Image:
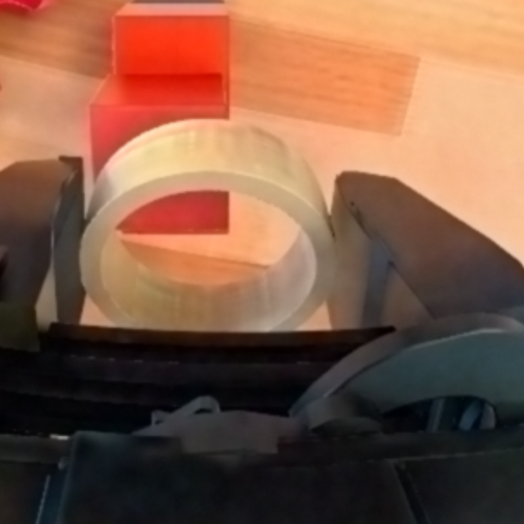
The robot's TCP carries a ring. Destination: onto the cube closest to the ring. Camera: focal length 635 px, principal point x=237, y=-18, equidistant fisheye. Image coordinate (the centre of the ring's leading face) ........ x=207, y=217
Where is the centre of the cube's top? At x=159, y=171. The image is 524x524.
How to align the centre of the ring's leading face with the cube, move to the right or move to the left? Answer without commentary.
Left

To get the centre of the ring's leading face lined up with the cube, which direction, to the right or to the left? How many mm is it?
Left, 10 mm

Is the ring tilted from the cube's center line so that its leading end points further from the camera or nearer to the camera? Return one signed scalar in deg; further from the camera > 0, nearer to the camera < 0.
-14

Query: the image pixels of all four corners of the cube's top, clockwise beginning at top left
x=86, y=104, x=227, y=104, x=229, y=232, x=95, y=232

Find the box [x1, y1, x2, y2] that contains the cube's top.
[86, 104, 229, 232]

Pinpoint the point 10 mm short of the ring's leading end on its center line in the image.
x=208, y=255

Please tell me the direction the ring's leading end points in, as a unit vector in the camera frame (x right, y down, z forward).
[-0.05, -0.30, 0.95]

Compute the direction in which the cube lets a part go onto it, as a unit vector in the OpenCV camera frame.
[-0.06, -0.06, 1.00]

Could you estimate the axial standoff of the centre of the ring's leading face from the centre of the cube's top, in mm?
25 mm

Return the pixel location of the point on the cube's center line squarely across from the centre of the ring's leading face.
x=150, y=219

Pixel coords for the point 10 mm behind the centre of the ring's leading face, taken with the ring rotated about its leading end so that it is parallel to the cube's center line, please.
x=208, y=243

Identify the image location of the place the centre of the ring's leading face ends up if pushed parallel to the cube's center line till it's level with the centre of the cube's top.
x=206, y=169
